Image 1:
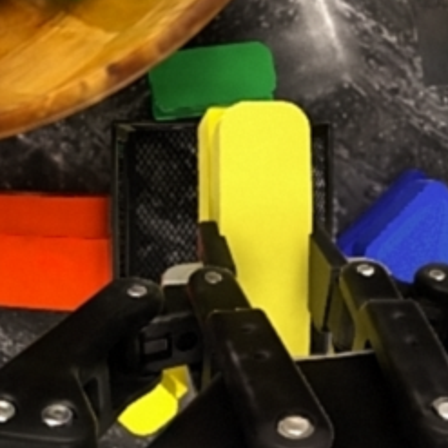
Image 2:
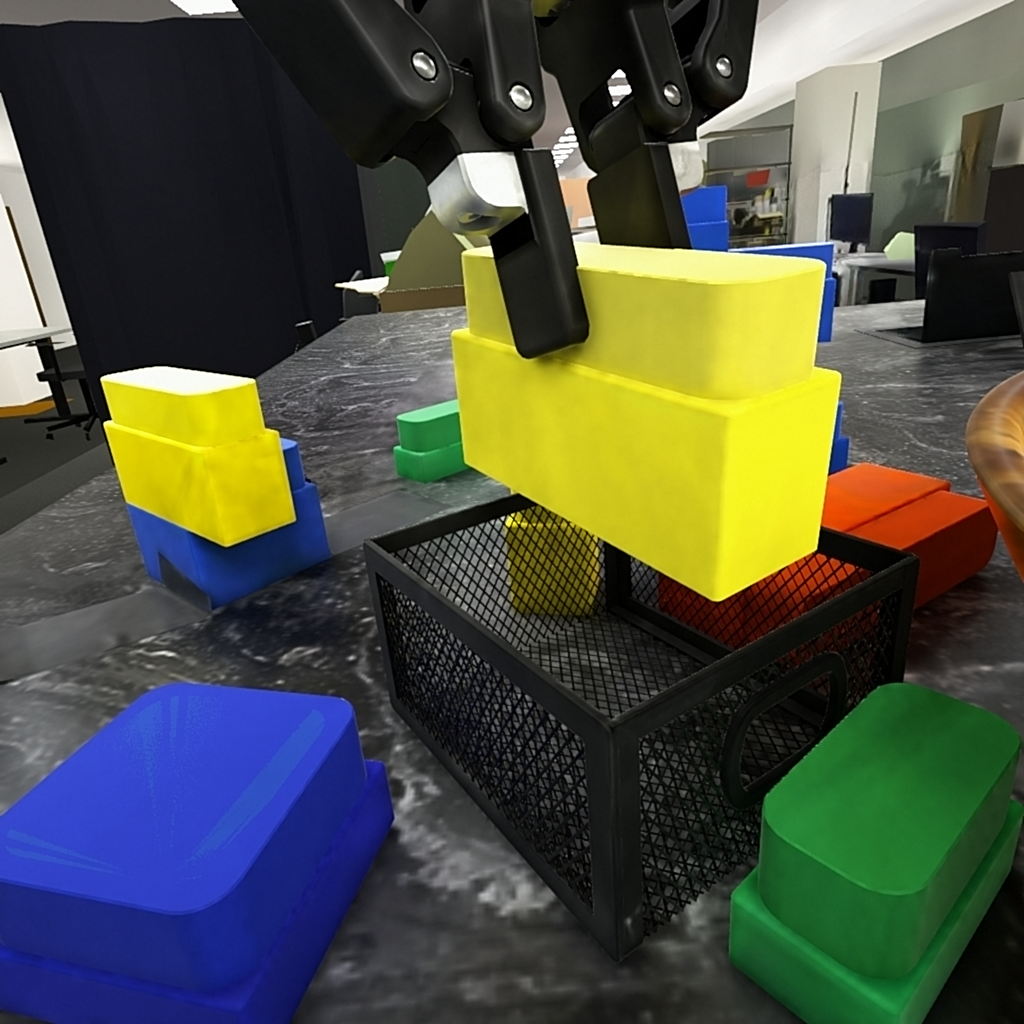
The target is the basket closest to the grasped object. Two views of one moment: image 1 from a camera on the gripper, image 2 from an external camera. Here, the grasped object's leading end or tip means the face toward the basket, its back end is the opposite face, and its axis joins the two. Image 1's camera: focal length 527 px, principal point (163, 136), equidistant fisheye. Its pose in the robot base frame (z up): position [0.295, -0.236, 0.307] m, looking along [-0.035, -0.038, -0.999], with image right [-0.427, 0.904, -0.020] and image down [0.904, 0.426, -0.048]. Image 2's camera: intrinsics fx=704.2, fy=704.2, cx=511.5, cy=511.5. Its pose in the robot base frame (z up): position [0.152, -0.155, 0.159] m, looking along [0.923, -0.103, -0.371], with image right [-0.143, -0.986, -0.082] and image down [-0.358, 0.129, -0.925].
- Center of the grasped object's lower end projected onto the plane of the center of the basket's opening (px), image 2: (614, 558)
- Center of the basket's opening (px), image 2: (613, 548)
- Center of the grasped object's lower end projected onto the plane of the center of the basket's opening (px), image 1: (232, 234)
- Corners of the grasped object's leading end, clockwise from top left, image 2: (462, 462), (549, 435), (819, 549), (716, 604)
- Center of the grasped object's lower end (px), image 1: (237, 239)
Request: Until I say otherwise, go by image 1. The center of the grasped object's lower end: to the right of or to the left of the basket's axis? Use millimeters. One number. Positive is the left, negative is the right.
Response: -3.7
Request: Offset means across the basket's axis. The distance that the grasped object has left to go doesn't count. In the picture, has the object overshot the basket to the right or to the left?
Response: It has overshot to the right.
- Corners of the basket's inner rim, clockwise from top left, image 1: (115, 123), (328, 122), (323, 352), (118, 357)
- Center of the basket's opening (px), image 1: (224, 244)
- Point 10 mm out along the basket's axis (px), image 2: (612, 514)
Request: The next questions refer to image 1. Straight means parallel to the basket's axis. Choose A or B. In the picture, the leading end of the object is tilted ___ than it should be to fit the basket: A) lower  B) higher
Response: A
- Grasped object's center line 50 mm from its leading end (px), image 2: (610, 293)
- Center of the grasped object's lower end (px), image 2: (612, 498)
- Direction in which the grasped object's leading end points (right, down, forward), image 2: [0.07, 0.89, 0.45]
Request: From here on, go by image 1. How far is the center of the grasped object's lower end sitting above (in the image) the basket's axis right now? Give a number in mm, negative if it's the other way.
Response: 4.6
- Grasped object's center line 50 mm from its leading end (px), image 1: (262, 250)
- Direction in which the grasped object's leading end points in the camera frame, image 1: [-0.02, 0.12, 0.99]
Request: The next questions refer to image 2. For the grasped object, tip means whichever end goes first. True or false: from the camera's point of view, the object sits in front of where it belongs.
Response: True
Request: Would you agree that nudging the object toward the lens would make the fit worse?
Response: Yes
